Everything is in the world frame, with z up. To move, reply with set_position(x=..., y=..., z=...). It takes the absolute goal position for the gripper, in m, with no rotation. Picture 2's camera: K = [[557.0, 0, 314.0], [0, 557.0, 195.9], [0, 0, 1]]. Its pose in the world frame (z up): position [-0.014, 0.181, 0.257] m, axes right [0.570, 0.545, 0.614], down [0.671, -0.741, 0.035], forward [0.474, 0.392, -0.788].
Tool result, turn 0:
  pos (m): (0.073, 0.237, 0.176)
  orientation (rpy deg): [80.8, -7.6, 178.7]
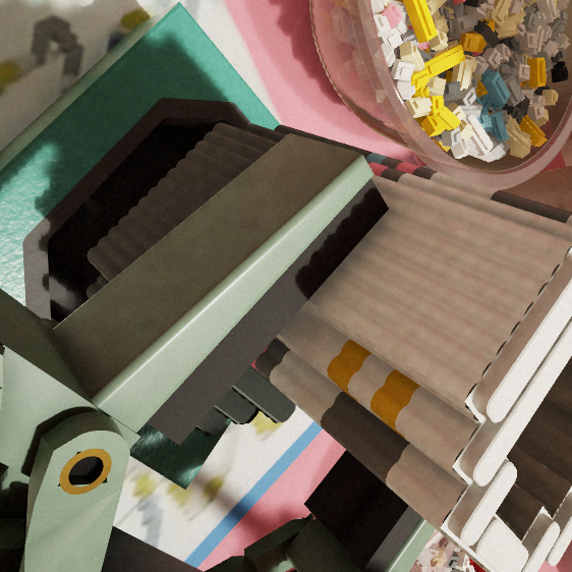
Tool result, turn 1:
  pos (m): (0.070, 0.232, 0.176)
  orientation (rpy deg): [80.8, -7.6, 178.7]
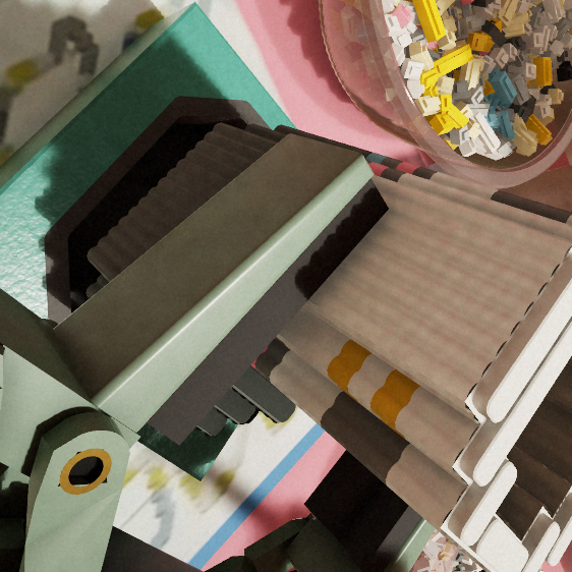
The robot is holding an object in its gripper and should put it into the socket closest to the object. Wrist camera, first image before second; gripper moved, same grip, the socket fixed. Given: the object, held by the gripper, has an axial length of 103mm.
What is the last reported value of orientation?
[80.8, -7.6, 178.7]

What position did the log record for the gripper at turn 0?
(0.073, 0.237, 0.176)

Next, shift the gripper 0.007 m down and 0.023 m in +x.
set_position(x=0.093, y=0.232, z=0.169)
